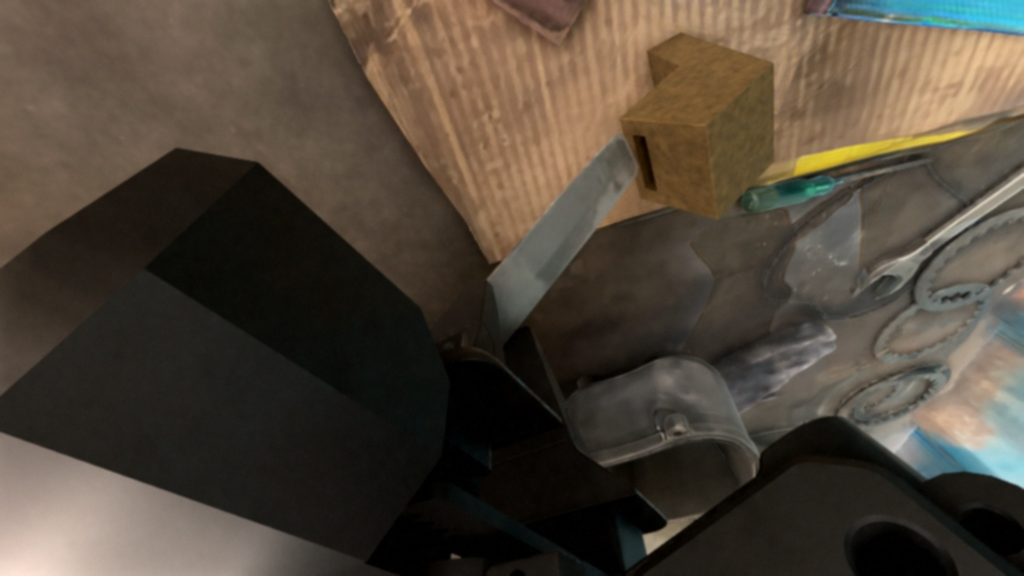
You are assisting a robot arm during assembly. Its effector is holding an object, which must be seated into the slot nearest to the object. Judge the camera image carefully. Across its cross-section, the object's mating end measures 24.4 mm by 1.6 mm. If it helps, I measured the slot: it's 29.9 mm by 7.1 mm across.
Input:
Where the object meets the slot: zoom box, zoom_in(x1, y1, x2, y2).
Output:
zoom_in(430, 40, 680, 290)
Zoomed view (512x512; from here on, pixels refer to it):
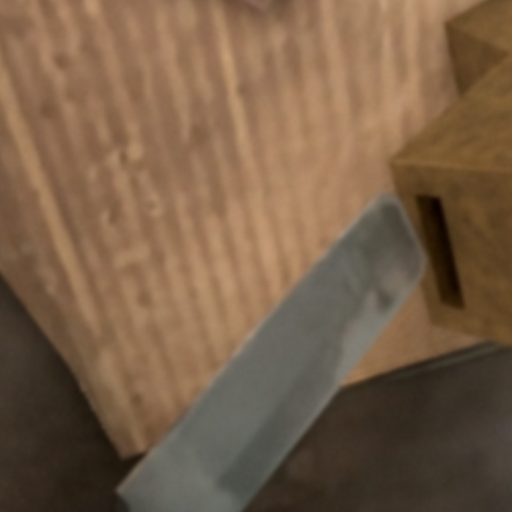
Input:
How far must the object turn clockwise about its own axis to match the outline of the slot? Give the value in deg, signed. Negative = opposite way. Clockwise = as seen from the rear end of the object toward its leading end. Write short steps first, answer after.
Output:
Across its leading end, its midline runs from [393, 189] to [426, 261]
Matched to the slot, that would run from [398, 189] to [421, 261]
So it's rolled about 8° anticlockwise
So: +8
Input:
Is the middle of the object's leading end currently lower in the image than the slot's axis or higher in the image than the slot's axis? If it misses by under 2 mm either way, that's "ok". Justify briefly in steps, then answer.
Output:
Leading end at [410, 226], slot at [441, 254]
Gap along the axis ≈ 4.0 mm
Pushed straight in, it lands at [422, 215]
Its miss has a component of 41.2 px toward the top of the picture
Scale that way ≈ 4.52 px/mm
Offset = 41.2 / 4.52 = 9.1 mm
So: higher
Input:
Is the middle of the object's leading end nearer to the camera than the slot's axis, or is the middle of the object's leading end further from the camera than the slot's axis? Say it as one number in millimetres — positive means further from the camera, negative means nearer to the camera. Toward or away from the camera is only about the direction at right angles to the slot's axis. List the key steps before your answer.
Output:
Leading end at [410, 226], slot at [441, 254]
Gap along the axis ≈ 4.0 mm
Pushed straight in, it lands at [422, 215]
Its miss has a component of 11.3 px nearer to the camera
Scale that way ≈ 2.96 px/mm
Offset = 11.3 / 2.96 = 3.8 mm
So: -3.8
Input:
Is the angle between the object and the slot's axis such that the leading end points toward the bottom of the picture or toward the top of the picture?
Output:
up
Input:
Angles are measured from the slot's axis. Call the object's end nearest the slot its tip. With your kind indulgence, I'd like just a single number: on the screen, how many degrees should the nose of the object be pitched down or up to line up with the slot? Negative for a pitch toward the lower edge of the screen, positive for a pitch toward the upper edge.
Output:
-7°
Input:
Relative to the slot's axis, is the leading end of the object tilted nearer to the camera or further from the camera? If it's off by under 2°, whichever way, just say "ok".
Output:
further
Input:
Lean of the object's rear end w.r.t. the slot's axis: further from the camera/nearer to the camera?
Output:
nearer
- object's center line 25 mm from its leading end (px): [345, 304]
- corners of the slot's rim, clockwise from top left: [414, 193], [440, 196], [466, 310], [441, 305]
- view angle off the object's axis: 51°
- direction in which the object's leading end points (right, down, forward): [0.62, -0.74, 0.25]
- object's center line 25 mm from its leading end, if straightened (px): [332, 295]
